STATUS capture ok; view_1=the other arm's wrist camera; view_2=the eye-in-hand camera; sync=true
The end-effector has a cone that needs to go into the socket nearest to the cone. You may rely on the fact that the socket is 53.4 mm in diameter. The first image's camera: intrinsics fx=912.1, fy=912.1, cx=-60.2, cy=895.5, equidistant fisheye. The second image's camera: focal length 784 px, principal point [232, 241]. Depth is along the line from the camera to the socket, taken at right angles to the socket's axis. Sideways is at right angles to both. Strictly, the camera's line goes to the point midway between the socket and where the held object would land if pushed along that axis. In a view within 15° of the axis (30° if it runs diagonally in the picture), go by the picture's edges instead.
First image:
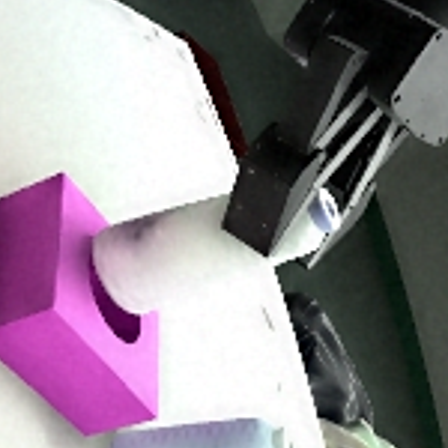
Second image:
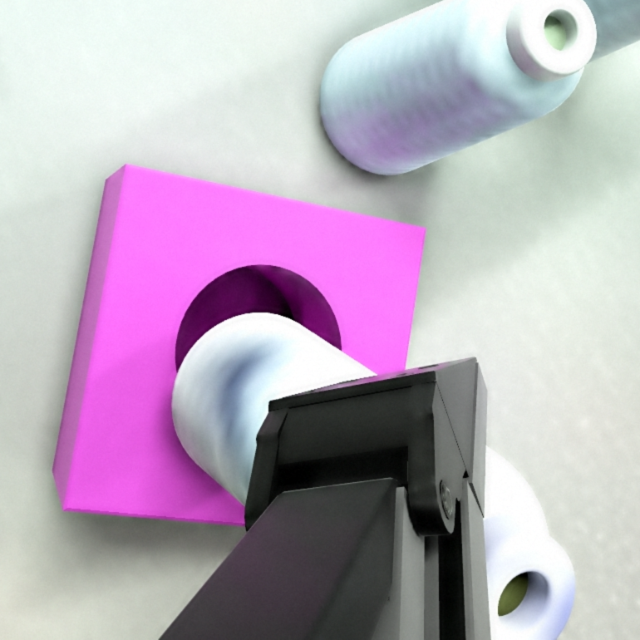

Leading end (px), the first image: [120, 271]
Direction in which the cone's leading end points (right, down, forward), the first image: [-0.68, -0.11, 0.73]
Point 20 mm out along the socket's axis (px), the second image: [284, 360]
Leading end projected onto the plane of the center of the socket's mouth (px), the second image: [240, 389]
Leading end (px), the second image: [250, 394]

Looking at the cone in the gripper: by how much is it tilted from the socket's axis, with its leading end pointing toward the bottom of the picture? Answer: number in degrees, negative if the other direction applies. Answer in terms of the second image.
-5.2

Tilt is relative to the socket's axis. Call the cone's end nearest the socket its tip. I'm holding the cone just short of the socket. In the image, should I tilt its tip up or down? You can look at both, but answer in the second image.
Down
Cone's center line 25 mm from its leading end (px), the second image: [285, 421]
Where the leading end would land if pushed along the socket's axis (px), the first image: [104, 277]
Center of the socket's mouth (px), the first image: [115, 296]
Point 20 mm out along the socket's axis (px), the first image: [150, 286]

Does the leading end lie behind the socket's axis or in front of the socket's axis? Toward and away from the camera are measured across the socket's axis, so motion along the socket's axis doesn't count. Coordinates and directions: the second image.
In front
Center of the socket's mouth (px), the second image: [261, 352]

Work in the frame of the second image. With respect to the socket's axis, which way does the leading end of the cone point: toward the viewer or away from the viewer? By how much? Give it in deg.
5.9° toward

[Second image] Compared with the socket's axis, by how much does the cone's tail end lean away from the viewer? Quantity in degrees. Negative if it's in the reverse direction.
+5.9
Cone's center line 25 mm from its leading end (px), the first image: [162, 257]

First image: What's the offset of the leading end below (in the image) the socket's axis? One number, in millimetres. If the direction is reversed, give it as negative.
-12
